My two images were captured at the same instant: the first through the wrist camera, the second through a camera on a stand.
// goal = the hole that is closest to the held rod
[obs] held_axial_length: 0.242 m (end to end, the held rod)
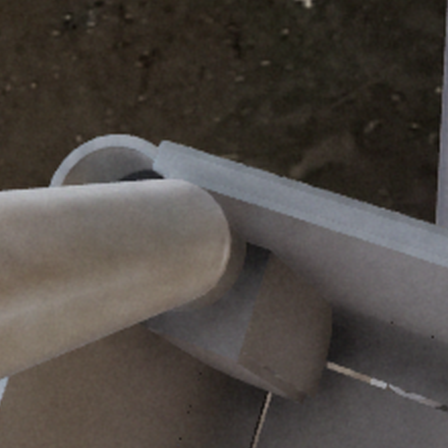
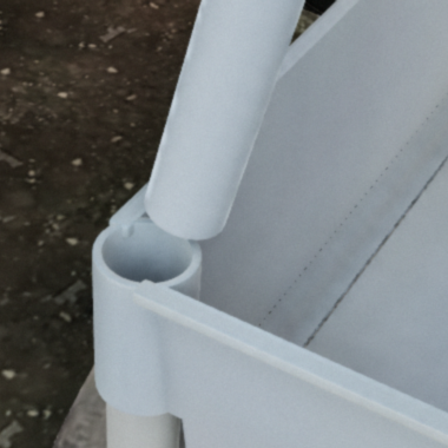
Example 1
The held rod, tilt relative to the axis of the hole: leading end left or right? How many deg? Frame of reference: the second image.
left, 12 deg
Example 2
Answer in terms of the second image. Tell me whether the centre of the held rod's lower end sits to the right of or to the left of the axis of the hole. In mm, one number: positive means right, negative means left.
6
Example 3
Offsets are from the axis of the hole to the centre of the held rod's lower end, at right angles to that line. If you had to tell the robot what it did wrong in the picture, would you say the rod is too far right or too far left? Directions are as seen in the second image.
I'd say it's too far right.
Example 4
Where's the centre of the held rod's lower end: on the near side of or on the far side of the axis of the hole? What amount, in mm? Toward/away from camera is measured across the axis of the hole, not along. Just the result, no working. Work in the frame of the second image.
far side, 7 mm
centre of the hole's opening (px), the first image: (113, 207)
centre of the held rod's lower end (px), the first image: (172, 240)
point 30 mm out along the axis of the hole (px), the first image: (20, 159)
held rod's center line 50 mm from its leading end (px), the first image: (32, 273)
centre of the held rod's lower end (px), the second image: (184, 212)
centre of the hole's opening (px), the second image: (147, 251)
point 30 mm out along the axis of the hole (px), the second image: (151, 97)
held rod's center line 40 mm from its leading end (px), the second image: (252, 3)
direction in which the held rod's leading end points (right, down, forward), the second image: [-0.31, 0.62, 0.72]
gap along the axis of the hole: 3 mm
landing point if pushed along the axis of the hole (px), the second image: (184, 225)
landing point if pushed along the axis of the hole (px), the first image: (179, 243)
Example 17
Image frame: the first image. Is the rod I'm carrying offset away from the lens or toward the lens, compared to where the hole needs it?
It's offset toward the lens.
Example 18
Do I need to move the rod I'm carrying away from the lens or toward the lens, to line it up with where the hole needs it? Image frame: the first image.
I need to move it away from the lens.
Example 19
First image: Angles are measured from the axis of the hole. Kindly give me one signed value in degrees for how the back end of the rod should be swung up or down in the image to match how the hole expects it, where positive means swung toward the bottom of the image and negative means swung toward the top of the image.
-9°
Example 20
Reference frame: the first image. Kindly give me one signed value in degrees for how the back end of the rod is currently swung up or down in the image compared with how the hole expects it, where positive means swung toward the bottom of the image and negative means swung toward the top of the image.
+9°
